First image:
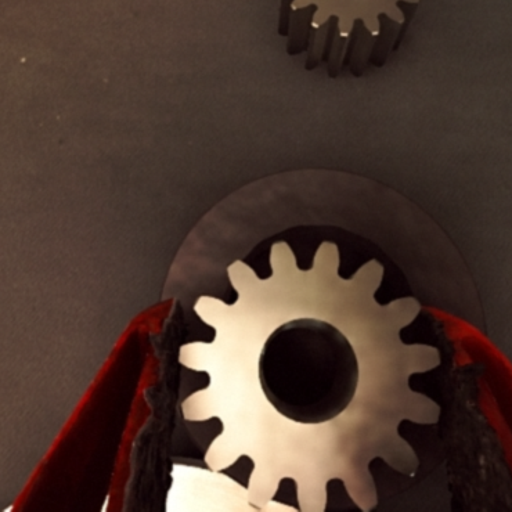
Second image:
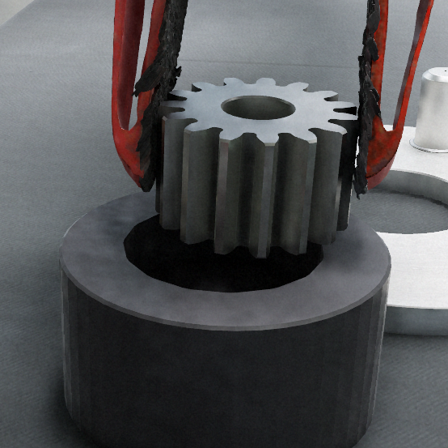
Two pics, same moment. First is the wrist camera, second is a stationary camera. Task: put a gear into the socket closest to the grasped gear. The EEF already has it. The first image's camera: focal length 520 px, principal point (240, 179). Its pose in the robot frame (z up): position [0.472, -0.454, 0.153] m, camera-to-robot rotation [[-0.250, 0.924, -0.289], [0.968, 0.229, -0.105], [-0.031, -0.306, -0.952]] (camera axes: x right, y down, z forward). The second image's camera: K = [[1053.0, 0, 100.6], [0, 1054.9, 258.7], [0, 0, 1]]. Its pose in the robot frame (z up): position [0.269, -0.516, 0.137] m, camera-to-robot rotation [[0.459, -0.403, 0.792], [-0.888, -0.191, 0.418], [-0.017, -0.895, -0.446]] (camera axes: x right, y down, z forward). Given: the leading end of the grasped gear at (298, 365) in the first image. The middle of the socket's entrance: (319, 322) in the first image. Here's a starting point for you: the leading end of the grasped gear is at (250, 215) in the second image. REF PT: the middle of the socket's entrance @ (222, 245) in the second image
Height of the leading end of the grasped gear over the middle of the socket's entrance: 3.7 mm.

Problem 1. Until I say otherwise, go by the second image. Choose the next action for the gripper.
Shift the gear 5.8 mm to the left and 8.2 mm nearer to the camera. Then push it straight in.
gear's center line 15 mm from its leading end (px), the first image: (303, 367)
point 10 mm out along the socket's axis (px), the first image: (325, 320)
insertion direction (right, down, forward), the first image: [0.03, 0.31, 0.95]
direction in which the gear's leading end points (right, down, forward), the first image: [0.05, 0.32, 0.95]
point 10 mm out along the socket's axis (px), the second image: (224, 203)
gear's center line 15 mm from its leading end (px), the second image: (254, 152)
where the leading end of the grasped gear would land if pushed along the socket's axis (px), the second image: (249, 230)
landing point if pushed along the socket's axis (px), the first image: (297, 365)

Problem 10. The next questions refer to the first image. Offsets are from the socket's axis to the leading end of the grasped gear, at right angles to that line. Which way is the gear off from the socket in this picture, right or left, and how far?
Left, 5.0 mm

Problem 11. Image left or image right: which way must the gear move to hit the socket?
Image right
